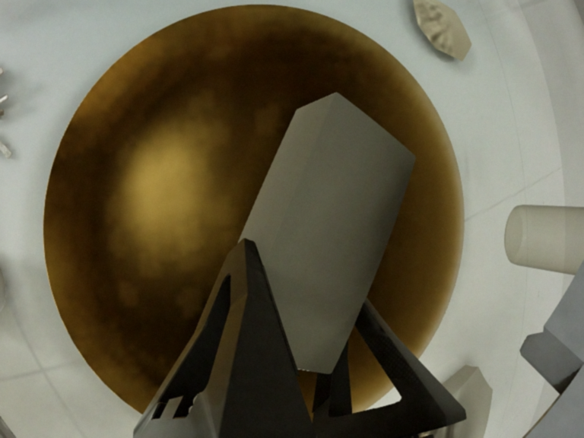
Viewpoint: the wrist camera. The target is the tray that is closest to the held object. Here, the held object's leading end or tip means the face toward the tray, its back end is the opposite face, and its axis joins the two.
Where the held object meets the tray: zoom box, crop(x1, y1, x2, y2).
crop(100, 80, 450, 430)
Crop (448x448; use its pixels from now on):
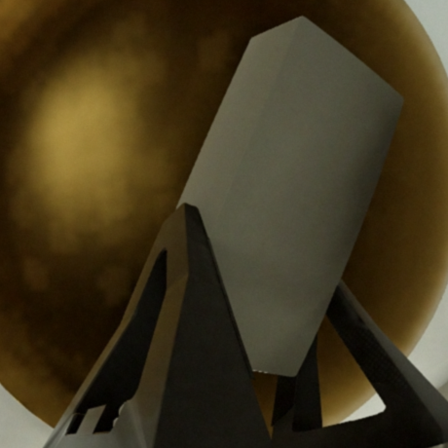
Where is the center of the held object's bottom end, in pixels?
(252, 194)
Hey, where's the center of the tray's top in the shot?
(236, 203)
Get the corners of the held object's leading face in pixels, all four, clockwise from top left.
(254, 31), (348, 103), (251, 340), (128, 308)
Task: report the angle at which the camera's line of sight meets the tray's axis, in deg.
22.9
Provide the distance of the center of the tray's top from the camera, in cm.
15.3 cm
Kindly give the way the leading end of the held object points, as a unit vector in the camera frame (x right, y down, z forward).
[-0.49, -0.08, 0.87]
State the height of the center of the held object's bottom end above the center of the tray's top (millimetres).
16
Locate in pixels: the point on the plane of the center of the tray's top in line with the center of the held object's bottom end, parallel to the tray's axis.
(236, 190)
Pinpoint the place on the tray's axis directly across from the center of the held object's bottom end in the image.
(253, 208)
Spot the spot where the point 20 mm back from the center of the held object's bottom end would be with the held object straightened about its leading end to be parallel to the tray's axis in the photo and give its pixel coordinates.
(279, 200)
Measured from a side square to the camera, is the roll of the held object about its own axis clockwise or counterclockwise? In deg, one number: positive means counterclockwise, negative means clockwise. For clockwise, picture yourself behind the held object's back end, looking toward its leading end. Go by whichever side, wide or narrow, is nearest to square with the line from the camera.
-11.4
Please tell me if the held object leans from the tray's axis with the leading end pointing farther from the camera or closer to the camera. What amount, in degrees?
6.4 degrees closer
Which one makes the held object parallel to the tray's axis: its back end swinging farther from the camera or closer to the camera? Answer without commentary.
Closer
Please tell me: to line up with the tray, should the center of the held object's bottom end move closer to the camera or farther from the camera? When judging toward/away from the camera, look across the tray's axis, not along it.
Farther
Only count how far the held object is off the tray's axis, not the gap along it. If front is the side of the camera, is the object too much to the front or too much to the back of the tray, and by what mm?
Too much to the front, 2 mm.
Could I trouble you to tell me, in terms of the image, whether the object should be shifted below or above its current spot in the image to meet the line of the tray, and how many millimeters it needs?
Below, 5 mm
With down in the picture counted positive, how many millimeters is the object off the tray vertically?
-5 mm
